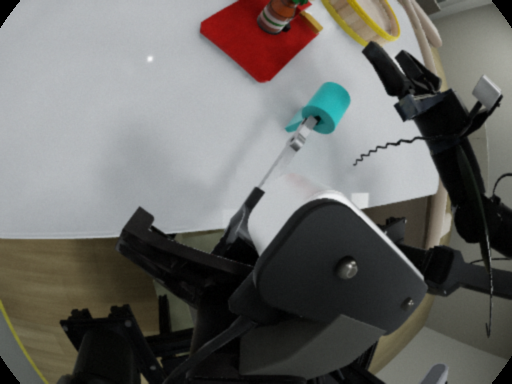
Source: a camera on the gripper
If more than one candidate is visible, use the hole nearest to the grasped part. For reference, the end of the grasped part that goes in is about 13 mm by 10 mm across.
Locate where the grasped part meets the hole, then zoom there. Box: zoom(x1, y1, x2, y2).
zoom(260, 80, 360, 180)
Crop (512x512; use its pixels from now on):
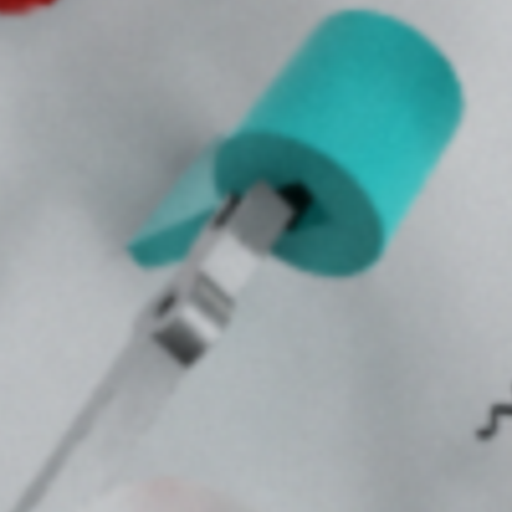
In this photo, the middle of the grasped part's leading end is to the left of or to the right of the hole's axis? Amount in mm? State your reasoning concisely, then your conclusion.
Leading end at (262, 201), hole at (295, 207)
Gap along the axis ≈ 2.1 mm
Pushed straight in, it lands at (266, 194)
Its miss has a component of 30.9 px to the left
Scale that way ≈ 4.83 px/mm
Offset = 30.9 / 4.83 = 6.4 mm
Answer: Left, 6.4 mm
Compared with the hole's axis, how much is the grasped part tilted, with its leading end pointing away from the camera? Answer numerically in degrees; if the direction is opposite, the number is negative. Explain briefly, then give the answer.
If it were straight, the grasped part would be seen about 54° from end-on
It's seen about 60° from end-on
Its rear end leans 60 - 54 = 6° further from the camera, so its leading end points nearer to the camera
Answer: -6
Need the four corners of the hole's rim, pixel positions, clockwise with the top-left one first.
(258, 195), (301, 180), (334, 220), (290, 233)
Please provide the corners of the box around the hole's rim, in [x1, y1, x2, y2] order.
[258, 180, 334, 233]
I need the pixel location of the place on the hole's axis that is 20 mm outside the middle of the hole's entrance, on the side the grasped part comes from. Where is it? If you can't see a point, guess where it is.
(250, 272)
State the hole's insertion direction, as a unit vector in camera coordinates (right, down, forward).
[0.58, -0.79, 0.20]
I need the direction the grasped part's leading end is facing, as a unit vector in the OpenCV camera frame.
[0.57, -0.82, 0.10]
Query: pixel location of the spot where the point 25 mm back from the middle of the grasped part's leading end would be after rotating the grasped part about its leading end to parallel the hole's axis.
(203, 282)
